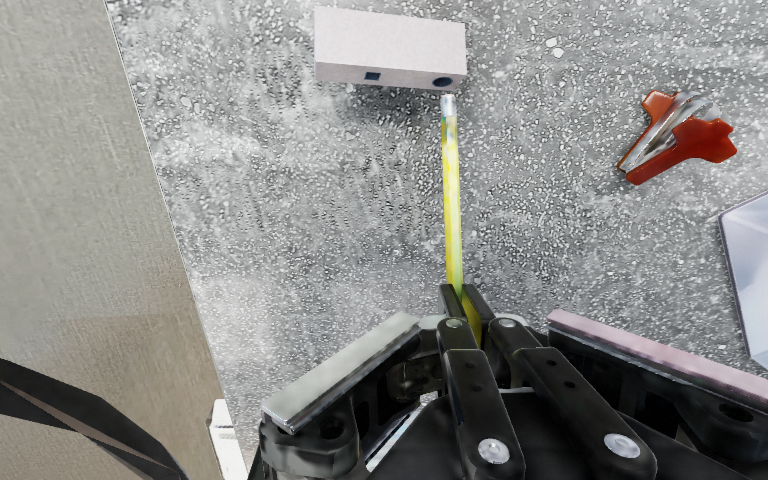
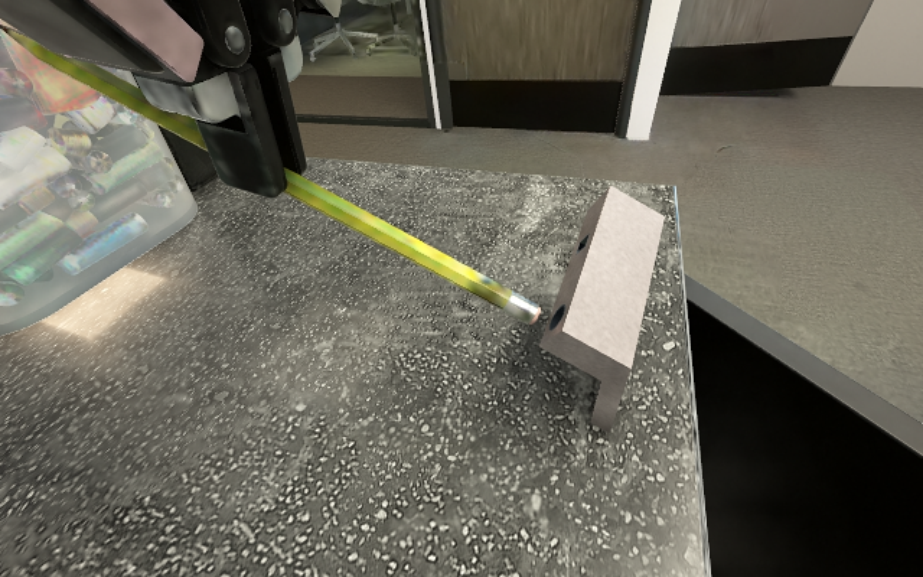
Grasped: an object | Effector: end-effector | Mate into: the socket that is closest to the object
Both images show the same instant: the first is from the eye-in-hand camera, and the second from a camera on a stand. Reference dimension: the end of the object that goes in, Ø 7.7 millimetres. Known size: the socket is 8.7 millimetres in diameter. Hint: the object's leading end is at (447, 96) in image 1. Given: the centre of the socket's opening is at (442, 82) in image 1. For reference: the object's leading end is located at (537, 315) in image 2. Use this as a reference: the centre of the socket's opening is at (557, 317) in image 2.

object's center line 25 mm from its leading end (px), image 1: (449, 146)
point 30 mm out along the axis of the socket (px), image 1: (444, 142)
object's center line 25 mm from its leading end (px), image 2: (471, 280)
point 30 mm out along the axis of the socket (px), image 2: (479, 274)
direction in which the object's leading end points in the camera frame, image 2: [0.88, 0.48, 0.04]
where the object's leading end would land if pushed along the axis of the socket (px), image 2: (553, 324)
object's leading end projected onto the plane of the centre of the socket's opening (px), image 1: (446, 83)
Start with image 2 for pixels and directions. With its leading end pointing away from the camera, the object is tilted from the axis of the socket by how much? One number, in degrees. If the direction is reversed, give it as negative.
-1
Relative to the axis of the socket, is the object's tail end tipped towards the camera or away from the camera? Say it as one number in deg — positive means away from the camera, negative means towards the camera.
1
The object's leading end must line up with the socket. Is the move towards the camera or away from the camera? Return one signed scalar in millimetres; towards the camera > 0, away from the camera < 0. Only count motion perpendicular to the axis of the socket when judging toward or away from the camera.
-0.6
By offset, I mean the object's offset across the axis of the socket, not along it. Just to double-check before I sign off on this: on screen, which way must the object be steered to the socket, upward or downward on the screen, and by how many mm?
Upward, 2.8 mm
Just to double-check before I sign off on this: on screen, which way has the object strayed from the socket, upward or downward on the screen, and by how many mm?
Downward, 2.8 mm
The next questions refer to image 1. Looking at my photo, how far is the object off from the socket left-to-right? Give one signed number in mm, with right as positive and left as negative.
+2.1 mm
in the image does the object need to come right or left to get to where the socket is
left
